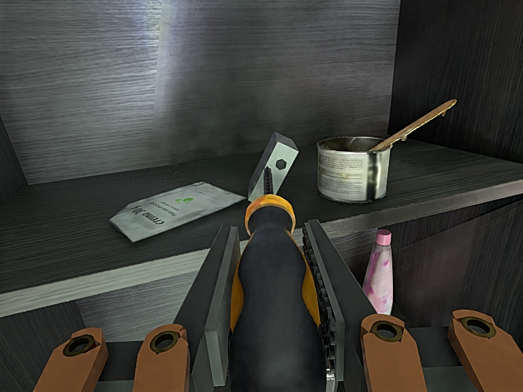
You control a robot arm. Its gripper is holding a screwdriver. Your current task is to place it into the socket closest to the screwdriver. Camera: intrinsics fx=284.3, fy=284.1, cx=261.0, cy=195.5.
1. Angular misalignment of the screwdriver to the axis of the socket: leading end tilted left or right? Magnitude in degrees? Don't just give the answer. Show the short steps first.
Leading end at (267, 167)
50 mm back along its center line: (268, 197)
If it were straight, that would be at (270, 191)
The difference has a component of 3.1 px left
At about 1.67 px/mm, that's 3.1 / 1.67 = 1.9 mm
Its tail end leans asin(1.9 / 50) = 2° that way, so its leading end points right
So: right, 2°
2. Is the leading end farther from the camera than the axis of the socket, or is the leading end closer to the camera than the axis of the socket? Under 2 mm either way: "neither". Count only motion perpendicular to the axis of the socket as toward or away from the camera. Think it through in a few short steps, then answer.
Leading end at (267, 167), socket at (281, 164)
Gap along the axis ≈ 26.5 mm
Pushed straight in, it lands at (266, 158)
Its miss has a component of 9.4 px closer to the camera
Scale that way ≈ 1.14 px/mm
Offset = 9.4 / 1.14 = 8.2 mm
So: closer
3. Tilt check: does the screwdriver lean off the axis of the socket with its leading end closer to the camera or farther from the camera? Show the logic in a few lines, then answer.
If it were straight, the screwdriver would be seen about 17° from end-on
It's seen about 21° from end-on
Its tail end leans 21 - 17 = 4° farther from the camera, so its leading end points closer to the camera
So: closer
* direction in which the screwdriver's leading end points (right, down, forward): [0.00, -0.46, 0.89]
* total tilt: 5°
